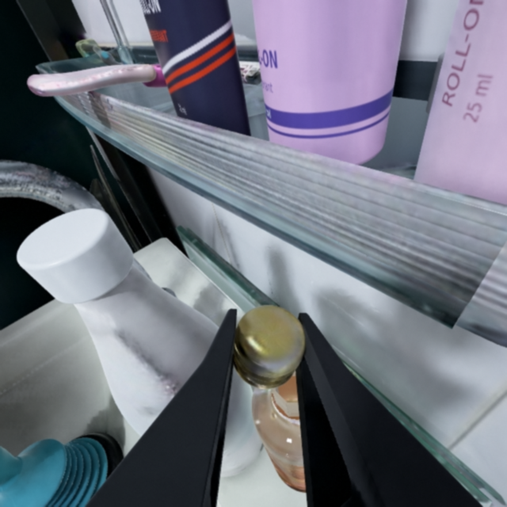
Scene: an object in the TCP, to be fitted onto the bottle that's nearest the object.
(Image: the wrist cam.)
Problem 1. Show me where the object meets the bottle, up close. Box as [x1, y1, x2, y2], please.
[210, 290, 360, 440]
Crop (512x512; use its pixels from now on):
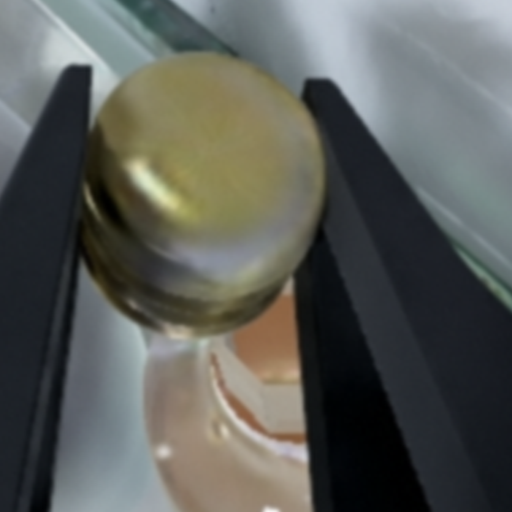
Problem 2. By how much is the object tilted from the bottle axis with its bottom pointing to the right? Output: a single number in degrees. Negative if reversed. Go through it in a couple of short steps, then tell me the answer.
Bottom at (187, 220)
10 mm back along its center line: (198, 184)
If it were straight, that would be at (174, 178)
The difference has a component of 21.6 px to the right
At about 9.09 px/mm, that's 21.6 / 9.09 = 2.4 mm
Its upper end leans asin(2.4 / 10) = 14° that way, so its bottom points to the left
Answer: -14
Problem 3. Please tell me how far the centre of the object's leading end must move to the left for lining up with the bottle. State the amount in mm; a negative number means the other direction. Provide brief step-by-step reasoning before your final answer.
Bottom at (187, 220), bottle at (287, 313)
Gap along the axis ≈ 21.8 mm
Pushed straight on, it lands at (209, 296)
Its miss has a component of 71.6 px to the left
Scale that way ≈ 7.62 px/mm
Offset = 71.6 / 7.62 = 9.4 mm
Answer: -9.4
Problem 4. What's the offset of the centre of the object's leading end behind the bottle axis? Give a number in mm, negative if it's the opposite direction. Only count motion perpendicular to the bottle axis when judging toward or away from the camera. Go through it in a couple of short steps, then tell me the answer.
Bottom at (187, 220), bottle at (287, 313)
Gap along the axis ≈ 21.8 mm
Pushed straight on, it lands at (209, 296)
Its miss has a component of 34.1 px away from the viewer
Scale that way ≈ 7.76 px/mm
Offset = 34.1 / 7.76 = 4.4 mm
Answer: 4.4
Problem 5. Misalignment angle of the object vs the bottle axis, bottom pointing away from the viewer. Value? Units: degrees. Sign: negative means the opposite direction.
7
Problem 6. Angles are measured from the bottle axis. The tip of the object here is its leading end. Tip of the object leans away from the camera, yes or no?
Yes
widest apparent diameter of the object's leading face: 228 px
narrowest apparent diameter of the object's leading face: 214 px
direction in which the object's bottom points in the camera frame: [-0.09, 0.66, 0.74]
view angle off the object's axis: 23°
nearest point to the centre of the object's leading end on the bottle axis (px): (274, 237)
